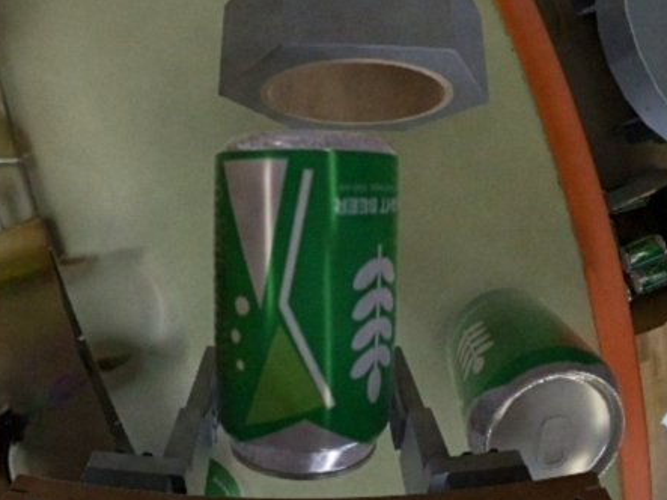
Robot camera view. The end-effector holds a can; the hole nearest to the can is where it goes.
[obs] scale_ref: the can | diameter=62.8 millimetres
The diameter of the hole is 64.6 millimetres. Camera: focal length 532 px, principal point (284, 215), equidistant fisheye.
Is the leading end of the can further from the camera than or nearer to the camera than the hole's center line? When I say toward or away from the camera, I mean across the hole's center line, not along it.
Nearer
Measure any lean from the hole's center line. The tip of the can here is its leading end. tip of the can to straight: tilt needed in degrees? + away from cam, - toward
+10°
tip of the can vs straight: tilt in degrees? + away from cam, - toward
-10°
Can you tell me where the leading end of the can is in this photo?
(306, 137)
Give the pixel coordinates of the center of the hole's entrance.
(356, 97)
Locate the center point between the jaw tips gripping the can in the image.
(303, 365)
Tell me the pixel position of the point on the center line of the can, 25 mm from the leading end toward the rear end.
(306, 211)
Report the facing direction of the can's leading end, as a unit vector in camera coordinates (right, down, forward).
[0.01, -1.00, -0.05]
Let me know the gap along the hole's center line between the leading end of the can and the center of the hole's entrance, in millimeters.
18.6
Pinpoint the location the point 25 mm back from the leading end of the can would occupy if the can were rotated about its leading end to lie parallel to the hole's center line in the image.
(305, 210)
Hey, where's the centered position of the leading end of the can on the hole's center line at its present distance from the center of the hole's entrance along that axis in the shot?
(357, 146)
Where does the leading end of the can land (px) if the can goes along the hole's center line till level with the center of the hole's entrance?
(307, 85)
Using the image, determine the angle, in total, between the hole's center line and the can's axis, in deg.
10
